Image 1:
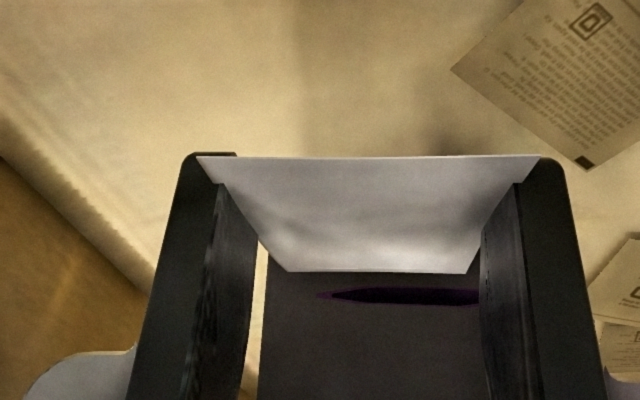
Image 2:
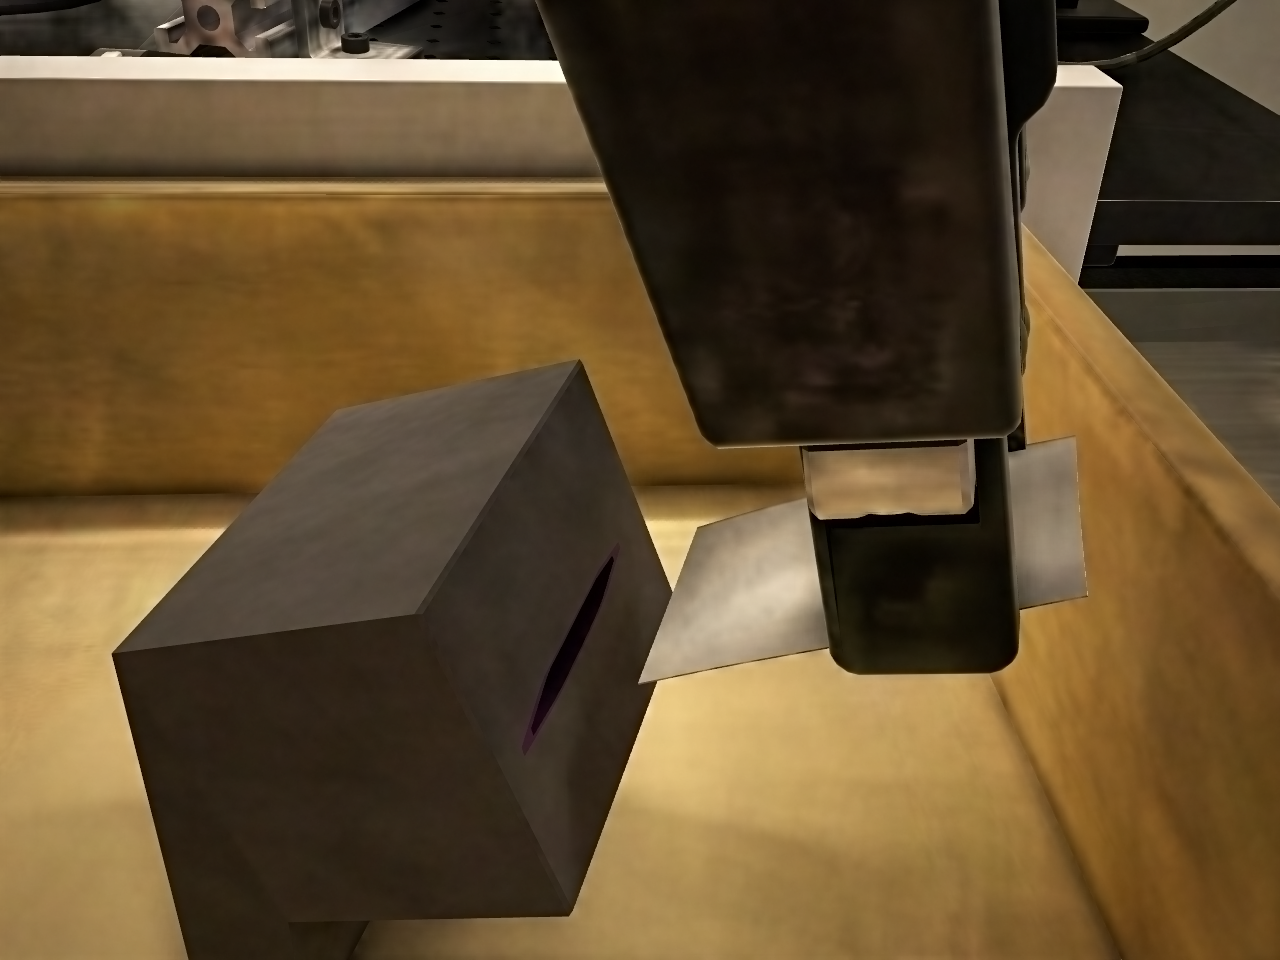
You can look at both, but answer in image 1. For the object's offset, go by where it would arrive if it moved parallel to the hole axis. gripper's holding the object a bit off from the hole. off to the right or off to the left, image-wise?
to the left
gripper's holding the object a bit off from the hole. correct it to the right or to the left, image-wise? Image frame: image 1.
to the right
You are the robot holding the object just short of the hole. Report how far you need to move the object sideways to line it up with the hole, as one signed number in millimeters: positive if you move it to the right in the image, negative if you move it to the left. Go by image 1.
+9.6 mm
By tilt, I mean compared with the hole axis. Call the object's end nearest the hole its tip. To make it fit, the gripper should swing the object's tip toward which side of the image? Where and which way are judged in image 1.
Left
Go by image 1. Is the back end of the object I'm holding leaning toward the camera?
Yes.
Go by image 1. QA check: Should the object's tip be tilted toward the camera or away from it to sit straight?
The tip should be tilted 6° toward the camera.
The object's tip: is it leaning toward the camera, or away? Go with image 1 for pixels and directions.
away
